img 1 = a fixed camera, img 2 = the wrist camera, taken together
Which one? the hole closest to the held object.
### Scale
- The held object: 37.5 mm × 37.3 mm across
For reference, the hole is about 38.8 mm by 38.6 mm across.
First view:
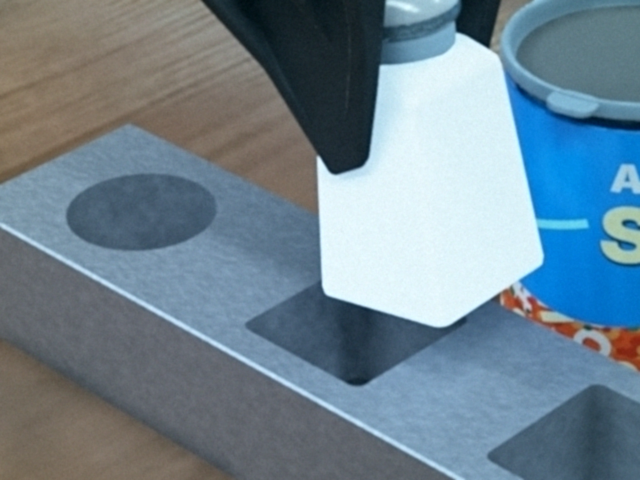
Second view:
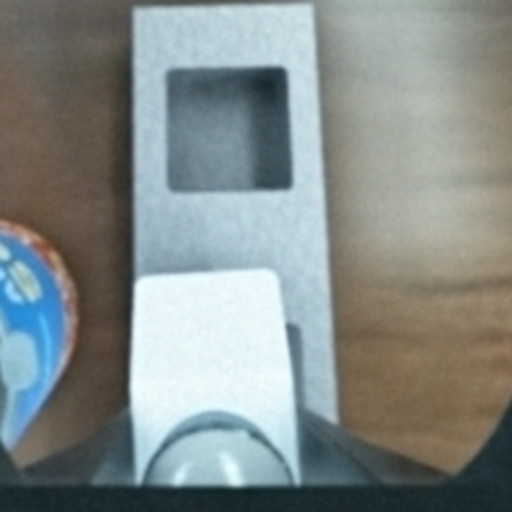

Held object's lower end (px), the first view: (434, 280)
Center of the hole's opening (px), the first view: (355, 322)
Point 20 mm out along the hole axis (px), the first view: (354, 250)
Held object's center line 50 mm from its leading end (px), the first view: (407, 78)
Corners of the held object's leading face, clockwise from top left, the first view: (320, 296), (425, 232), (547, 263), (443, 332)
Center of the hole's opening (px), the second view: (236, 395)
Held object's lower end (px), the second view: (210, 342)
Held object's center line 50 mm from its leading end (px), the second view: (215, 450)
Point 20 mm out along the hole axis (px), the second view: (241, 421)
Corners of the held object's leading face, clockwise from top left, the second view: (136, 276), (274, 268), (284, 408), (145, 416)
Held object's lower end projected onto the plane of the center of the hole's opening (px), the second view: (209, 328)
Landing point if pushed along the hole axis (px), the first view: (434, 338)
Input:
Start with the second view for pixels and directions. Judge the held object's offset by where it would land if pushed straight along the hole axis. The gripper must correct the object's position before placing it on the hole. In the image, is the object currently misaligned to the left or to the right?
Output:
To the left
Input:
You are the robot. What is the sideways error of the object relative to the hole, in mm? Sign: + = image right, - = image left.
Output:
-7.8 mm
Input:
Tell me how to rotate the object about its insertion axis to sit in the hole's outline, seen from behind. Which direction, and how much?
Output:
Clockwise, 3 degrees
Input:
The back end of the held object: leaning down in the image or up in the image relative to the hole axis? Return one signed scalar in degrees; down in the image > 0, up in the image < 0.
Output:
9
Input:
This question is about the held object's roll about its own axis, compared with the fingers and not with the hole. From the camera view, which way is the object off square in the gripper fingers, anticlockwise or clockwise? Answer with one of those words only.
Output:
anticlockwise
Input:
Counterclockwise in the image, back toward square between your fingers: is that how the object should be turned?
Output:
No
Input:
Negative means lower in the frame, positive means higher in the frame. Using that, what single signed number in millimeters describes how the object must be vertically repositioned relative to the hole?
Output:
-18.0 mm
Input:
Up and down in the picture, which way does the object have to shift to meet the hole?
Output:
Down
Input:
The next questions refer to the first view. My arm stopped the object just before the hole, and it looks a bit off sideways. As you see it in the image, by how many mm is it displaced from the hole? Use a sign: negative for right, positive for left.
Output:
-18.3 mm
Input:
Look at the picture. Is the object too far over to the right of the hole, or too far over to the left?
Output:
right
